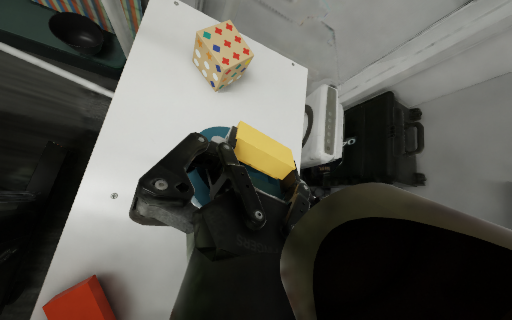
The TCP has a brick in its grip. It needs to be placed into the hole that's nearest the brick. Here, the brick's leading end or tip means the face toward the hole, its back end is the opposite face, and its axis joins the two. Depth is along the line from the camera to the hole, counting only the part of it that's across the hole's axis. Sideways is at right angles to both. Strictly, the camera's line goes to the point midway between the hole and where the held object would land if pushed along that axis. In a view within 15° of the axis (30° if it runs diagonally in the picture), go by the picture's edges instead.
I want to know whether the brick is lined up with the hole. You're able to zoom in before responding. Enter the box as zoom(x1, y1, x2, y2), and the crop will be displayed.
zoom(190, 110, 290, 210)
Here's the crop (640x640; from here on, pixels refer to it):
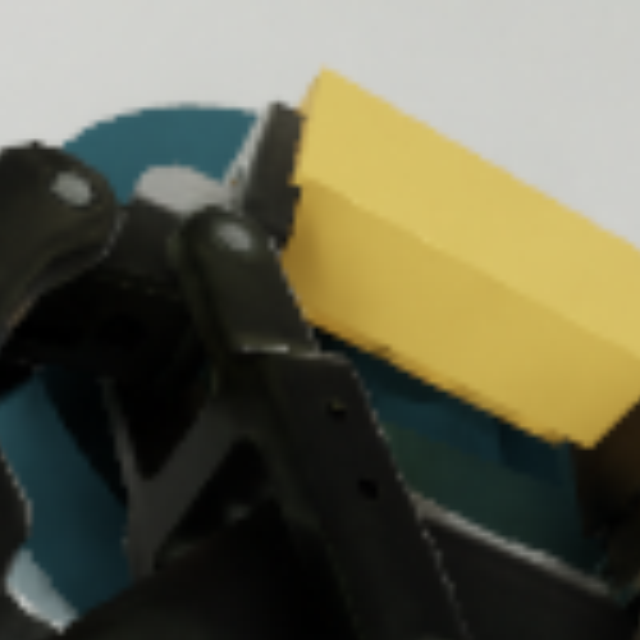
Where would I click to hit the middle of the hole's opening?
(390, 352)
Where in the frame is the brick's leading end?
(413, 321)
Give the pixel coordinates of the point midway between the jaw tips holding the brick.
(449, 238)
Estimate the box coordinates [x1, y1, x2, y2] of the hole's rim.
[199, 215, 563, 489]
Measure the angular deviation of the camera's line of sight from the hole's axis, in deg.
56
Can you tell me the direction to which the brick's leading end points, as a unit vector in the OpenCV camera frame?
[-0.53, 0.65, 0.54]
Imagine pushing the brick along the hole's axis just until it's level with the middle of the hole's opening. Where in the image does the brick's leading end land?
(392, 347)
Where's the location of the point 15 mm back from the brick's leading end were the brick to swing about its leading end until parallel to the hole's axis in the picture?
(464, 257)
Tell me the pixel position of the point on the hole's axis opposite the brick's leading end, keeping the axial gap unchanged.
(411, 326)
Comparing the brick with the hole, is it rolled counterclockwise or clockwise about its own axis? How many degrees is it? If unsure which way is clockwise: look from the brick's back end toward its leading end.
6° clockwise
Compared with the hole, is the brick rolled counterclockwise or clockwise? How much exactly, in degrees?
6° clockwise
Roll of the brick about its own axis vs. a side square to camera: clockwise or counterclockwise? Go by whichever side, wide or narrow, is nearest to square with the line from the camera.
counterclockwise
